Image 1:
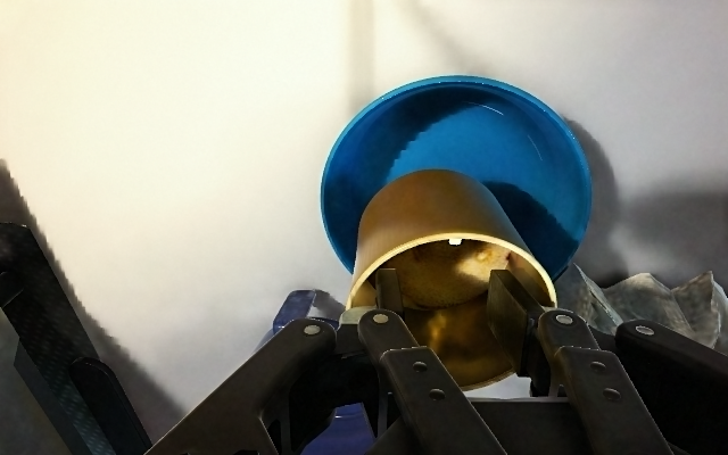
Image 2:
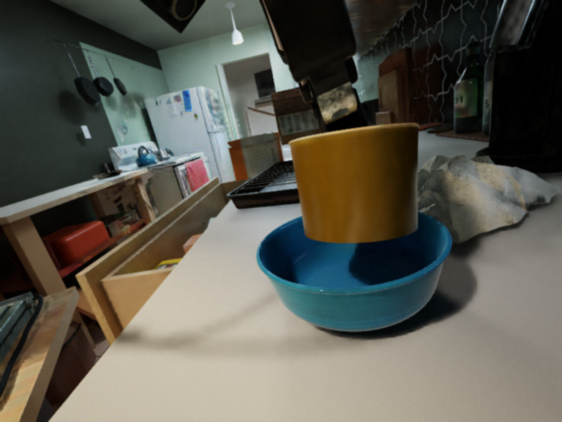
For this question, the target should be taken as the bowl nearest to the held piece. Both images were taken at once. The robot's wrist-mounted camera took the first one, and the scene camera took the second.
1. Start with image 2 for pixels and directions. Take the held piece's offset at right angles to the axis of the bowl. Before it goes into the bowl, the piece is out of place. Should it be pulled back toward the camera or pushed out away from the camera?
Pushed out

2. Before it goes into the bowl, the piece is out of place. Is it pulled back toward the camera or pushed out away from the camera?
Pulled back

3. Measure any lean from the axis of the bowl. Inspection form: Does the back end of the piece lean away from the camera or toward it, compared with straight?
The back end leans 8.9° away from the camera.

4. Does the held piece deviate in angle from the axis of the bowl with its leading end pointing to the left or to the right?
left

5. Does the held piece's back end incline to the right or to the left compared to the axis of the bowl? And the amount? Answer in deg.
right, 2.7 degrees

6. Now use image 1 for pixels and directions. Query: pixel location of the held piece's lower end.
[430, 236]

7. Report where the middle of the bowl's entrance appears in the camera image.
[448, 213]

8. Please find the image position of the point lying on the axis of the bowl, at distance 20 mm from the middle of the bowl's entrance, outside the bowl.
[448, 235]

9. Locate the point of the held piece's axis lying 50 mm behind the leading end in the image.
[446, 314]

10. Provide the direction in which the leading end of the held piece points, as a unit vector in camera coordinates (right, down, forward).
[0.01, -0.52, 0.85]

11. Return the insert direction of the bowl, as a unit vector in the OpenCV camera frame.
[0.17, -0.47, 0.86]

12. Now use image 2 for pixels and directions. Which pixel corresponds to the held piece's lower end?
[358, 228]

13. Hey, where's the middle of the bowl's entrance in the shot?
[344, 235]

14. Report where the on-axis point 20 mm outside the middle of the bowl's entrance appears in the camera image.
[340, 206]

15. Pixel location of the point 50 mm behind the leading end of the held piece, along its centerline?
[352, 144]

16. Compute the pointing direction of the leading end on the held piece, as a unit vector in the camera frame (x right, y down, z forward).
[0.12, 0.98, 0.17]

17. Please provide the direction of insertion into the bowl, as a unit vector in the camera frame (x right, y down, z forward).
[0.19, 0.93, 0.30]

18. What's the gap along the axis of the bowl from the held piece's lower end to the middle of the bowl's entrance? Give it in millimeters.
7 mm

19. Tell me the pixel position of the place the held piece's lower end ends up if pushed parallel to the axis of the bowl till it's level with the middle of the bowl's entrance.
[359, 238]

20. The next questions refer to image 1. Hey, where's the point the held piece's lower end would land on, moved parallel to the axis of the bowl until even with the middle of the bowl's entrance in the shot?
[431, 228]

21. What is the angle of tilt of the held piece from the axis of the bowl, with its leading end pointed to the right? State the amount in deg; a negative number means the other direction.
-8.7

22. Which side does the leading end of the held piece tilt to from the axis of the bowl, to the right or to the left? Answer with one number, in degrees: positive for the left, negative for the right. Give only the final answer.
+8.7
